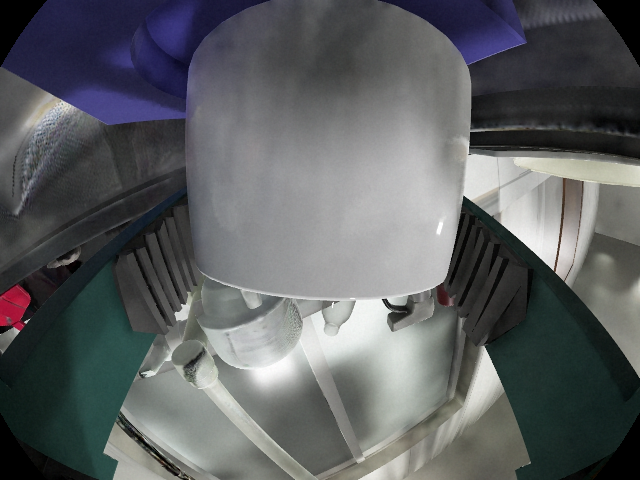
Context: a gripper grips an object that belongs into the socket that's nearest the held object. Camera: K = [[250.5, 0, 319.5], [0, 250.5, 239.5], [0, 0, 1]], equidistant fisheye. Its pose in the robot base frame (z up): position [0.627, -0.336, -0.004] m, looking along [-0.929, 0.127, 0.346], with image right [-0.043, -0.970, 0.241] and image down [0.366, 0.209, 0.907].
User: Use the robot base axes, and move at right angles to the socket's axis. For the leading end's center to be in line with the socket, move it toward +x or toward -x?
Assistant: -x
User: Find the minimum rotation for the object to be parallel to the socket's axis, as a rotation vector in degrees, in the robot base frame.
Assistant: [0, -5, 1]
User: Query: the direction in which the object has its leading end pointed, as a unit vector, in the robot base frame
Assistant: [-0.29, -0.26, -0.92]
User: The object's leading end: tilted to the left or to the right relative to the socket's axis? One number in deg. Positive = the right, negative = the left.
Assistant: +1
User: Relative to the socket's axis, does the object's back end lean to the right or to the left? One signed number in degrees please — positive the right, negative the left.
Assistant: -1
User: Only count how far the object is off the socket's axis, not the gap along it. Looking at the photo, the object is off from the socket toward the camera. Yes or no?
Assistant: Yes
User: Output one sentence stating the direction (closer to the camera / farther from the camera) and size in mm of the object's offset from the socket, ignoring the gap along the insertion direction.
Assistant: The object is 7.6 mm closer to the camera.
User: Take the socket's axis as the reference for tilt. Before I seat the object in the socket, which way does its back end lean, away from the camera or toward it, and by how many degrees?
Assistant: Toward the camera, by 5 degrees.
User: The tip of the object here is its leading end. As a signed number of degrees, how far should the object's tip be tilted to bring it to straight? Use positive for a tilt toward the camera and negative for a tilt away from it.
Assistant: +5°
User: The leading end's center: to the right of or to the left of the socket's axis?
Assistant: Right
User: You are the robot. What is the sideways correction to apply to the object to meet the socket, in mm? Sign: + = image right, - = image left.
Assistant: -23.8 mm
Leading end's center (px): (329, 95)
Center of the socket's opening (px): (256, 69)
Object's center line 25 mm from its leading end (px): (325, 174)
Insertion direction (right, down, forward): [0.04, -0.99, -0.16]
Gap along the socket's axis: 12.5 mm
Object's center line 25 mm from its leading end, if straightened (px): (326, 175)
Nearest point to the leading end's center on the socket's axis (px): (252, 101)
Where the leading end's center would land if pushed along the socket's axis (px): (330, 62)
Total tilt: 5°
